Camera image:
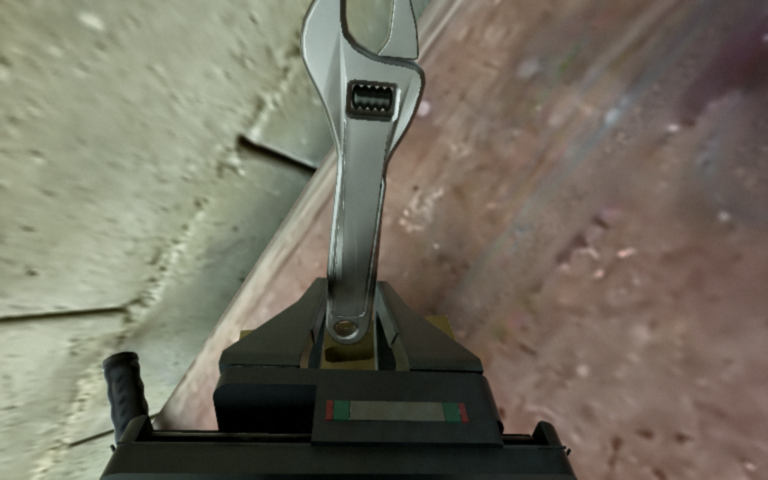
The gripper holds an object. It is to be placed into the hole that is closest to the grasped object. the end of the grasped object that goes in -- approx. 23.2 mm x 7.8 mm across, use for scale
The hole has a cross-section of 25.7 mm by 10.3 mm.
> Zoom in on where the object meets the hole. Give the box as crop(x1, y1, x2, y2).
crop(220, 200, 420, 400)
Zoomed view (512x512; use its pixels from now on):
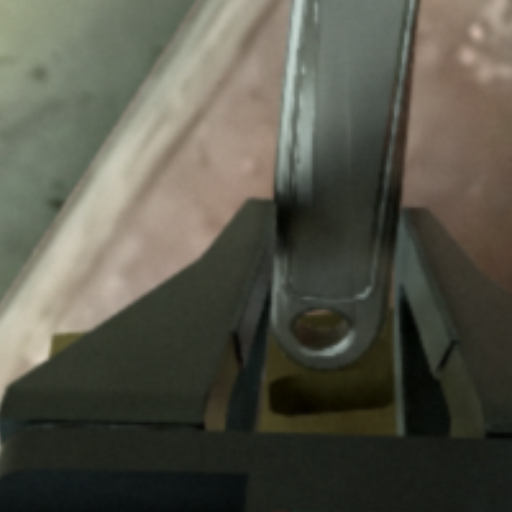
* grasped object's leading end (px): (322, 363)
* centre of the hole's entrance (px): (334, 391)
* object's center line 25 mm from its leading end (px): (331, 269)
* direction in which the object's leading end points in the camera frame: [-0.12, 0.84, 0.53]
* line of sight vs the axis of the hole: 41°
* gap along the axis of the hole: 2 mm
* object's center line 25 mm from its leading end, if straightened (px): (321, 270)
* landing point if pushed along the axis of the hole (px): (322, 372)

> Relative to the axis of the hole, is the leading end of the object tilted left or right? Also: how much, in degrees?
4° left

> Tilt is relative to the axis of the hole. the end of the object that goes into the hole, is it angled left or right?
left

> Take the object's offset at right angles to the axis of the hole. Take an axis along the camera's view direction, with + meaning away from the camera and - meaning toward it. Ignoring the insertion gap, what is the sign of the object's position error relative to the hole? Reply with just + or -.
+

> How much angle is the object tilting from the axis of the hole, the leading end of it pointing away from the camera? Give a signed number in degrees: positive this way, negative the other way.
-1
